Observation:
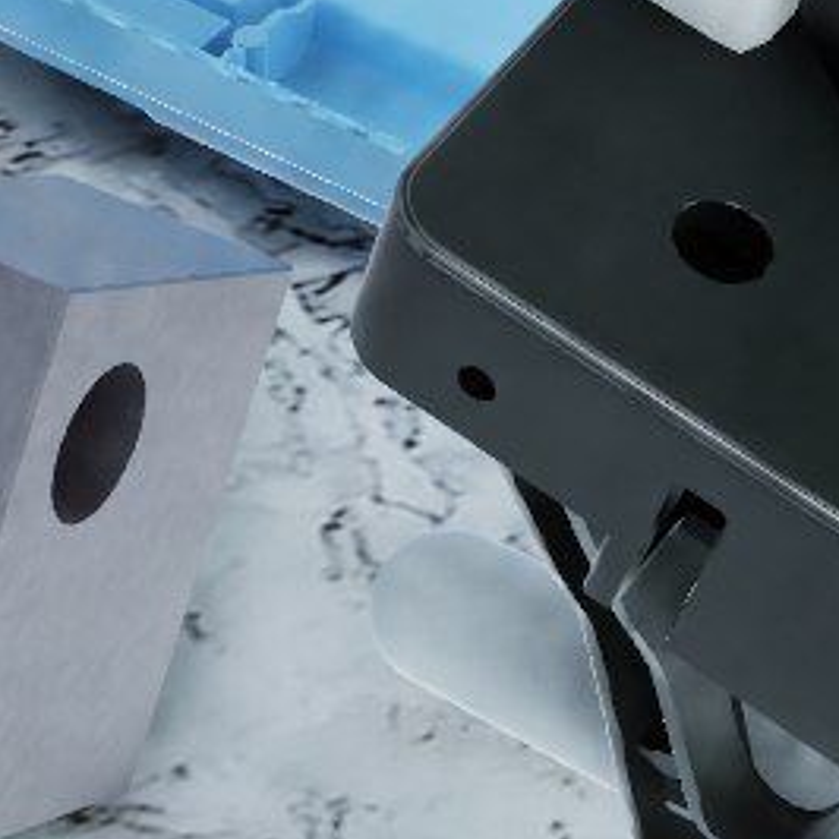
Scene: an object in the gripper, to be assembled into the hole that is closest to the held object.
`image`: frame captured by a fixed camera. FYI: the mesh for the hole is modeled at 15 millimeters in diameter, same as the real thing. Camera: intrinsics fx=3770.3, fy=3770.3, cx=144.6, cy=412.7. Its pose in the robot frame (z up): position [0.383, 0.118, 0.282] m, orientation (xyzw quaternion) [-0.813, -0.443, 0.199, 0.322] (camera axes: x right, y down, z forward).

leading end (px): [382, 574]
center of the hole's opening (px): [99, 444]
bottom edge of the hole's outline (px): [64, 524]
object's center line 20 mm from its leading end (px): [588, 680]
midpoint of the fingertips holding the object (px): [752, 821]
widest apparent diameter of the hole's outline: 174 px
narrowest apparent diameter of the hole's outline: 70 px
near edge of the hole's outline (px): [66, 429]
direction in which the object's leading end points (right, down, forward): [-0.82, -0.42, 0.40]
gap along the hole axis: 26.7 mm
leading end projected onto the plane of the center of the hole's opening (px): [115, 459]

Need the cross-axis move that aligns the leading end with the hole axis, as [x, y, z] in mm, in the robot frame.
[1.0, -2.0, 3.9]

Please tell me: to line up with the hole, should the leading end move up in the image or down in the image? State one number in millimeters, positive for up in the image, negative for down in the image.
0.6

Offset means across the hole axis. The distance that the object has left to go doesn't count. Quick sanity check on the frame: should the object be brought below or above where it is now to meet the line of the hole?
Above

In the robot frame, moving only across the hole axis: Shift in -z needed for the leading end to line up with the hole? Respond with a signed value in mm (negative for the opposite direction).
-3.9

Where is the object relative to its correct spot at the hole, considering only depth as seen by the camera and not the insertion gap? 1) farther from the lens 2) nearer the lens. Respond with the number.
1

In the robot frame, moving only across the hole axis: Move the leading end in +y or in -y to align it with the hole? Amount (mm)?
2.0 mm -y
